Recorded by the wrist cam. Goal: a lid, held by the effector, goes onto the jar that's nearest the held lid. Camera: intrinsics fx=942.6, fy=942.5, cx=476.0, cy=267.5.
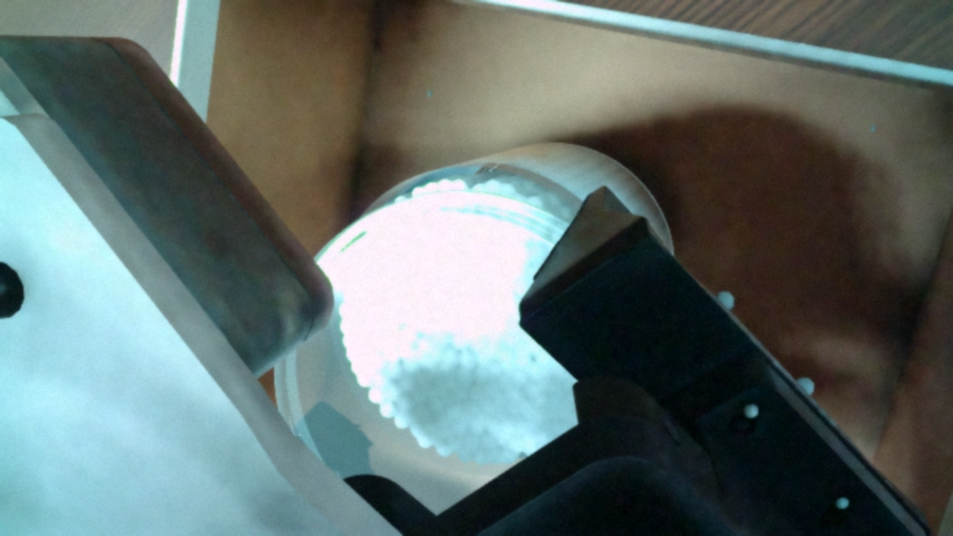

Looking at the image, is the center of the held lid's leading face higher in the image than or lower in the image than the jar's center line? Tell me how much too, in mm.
Lower, 3.5 mm
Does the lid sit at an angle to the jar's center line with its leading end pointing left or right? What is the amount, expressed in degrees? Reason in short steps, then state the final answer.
Leading end at (467, 389)
10 mm back along its center line: (452, 406)
If it were straight, that would be at (449, 405)
The difference has a component of 2.4 px right
At about 4.94 px/mm, that's 2.4 / 4.94 = 0.5 mm
Its back end leans asin(0.5 / 10) = 3° that way, so its leading end points left
Answer: Left, 3°
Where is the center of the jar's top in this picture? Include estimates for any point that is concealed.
(472, 325)
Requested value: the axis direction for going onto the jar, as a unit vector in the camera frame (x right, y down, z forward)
[0.32, -0.20, 0.93]
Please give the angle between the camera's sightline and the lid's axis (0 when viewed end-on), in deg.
26°
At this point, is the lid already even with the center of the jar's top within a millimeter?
No
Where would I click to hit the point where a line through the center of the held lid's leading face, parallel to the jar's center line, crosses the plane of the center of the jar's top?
(514, 344)
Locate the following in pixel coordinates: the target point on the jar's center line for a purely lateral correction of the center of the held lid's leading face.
(418, 367)
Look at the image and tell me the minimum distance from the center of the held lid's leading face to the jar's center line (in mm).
11.0 mm
